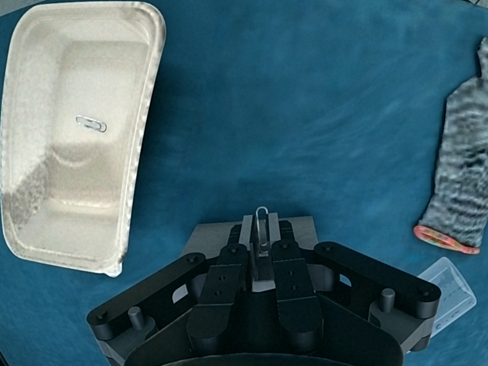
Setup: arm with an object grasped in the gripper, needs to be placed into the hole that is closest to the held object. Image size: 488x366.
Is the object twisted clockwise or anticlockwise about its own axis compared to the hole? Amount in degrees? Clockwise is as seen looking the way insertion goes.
Unclear from this view: probably between 3° clockwise and 32° anticlockwise. I'd look again from closer, or from another side.

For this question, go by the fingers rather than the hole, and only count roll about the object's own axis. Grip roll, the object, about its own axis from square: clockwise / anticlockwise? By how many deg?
Can't tell exactly from this view: somewhere between 5° anticlockwise and 40° anticlockwise. A closer look or another angle would help.

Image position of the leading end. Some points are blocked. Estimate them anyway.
[265, 252]

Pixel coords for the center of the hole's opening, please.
[263, 254]

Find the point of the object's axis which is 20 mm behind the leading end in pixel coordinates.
[262, 222]

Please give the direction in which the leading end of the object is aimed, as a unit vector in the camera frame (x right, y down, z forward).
[0.09, 0.95, 0.30]

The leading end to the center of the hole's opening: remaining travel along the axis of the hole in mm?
1.1 mm

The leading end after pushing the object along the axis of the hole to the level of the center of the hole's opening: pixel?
[265, 254]
